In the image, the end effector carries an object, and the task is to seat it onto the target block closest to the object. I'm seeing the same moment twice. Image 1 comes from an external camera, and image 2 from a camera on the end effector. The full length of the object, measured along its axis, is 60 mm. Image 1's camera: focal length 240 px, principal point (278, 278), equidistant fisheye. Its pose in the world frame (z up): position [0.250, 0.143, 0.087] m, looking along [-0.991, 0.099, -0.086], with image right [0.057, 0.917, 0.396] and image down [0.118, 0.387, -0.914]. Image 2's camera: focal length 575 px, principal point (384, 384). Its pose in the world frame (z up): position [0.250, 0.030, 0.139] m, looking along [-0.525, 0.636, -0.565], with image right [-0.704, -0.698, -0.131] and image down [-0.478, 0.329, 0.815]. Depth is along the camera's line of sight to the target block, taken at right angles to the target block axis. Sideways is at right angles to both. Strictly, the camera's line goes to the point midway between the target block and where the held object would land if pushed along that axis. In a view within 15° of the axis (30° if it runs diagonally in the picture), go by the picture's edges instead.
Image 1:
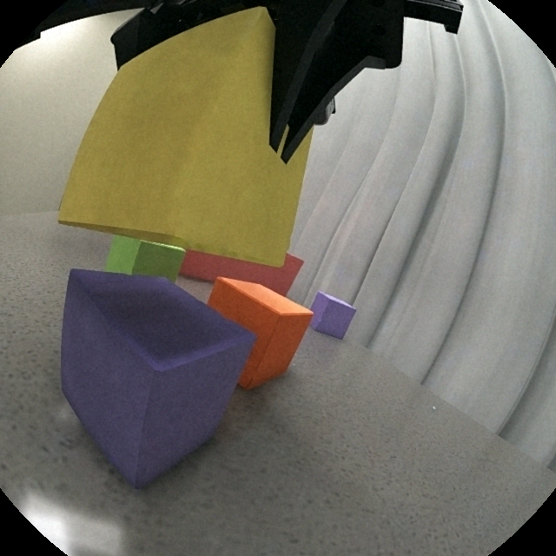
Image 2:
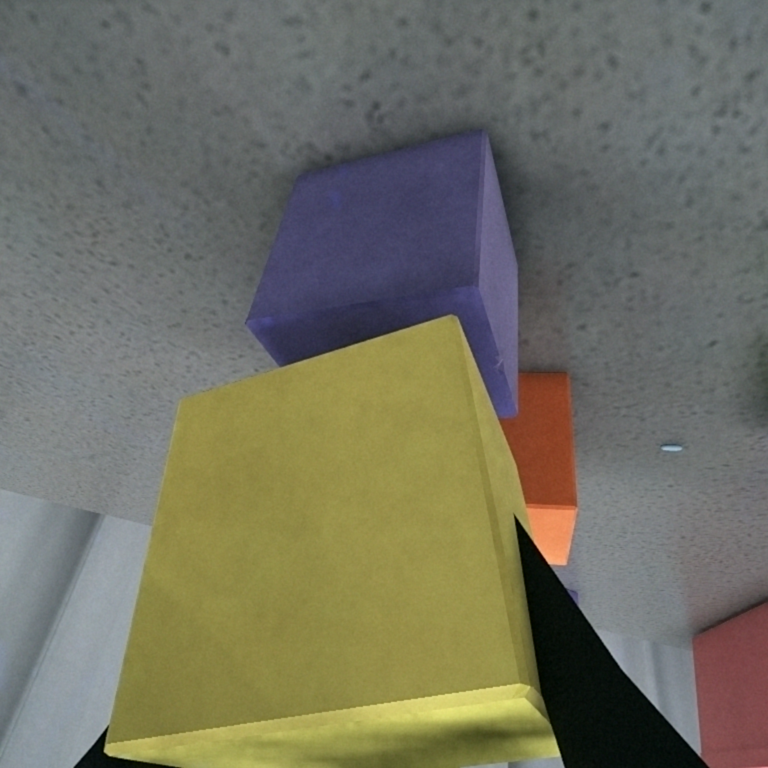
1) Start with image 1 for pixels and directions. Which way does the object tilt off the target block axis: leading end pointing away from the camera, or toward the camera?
Toward
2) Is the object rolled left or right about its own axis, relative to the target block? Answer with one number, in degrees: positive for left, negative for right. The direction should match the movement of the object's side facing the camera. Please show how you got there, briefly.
Across its leading end, its midline runs from (88, 228) to (218, 255)
Matched to the target block, that would run from (87, 228) to (219, 255)
So it's rolled about 1° right
So: -1
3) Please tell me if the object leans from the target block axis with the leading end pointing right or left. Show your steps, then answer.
Leading end at (169, 244)
50 mm back along its center line: (212, 103)
If it were straight, that would be at (238, 103)
The difference has a component of 23.2 px left
At about 2.91 px/mm, that's 23.2 / 2.91 = 8.0 mm
Its tail end leans asin(8.0 / 50) = 9° that way, so its leading end points right
So: Right
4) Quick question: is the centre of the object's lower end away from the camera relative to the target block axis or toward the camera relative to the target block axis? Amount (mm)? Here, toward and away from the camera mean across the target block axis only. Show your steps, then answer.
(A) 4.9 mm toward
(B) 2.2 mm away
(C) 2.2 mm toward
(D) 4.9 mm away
Image 1: leading end at (169, 244), target block at (162, 304)
Image 2: leading end at (364, 433), target block at (388, 374)
Let g be the gap along the axis, d the offset away from image 1's camera, and s the offset to the right in image 1
s ≈ -3.9 mm
In image 1 it looks 17.2 mm out along the axis: 0.93 g + 0.35 d + 0.01 s = 17.2
In image 2 it looks -3.3 mm across the axis (right is positive): 0.94 d - 0.34 s = -3.3
Solving: g = 20.4 mm, d = -4.9 mm
So: A
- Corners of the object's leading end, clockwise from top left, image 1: (55, 223), (169, 241), (285, 268), (169, 245)
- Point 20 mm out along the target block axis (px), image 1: (181, 248)
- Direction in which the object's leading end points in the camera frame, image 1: [-0.20, 0.98, 0.03]
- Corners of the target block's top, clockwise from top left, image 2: (241, 323), (478, 286), (519, 419), (328, 432)
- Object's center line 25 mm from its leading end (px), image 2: (368, 540)
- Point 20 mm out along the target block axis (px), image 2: (377, 445)
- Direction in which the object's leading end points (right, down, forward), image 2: [-0.06, -0.77, 0.64]
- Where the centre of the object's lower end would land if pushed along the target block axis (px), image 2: (377, 359)
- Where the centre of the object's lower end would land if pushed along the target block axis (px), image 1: (149, 305)
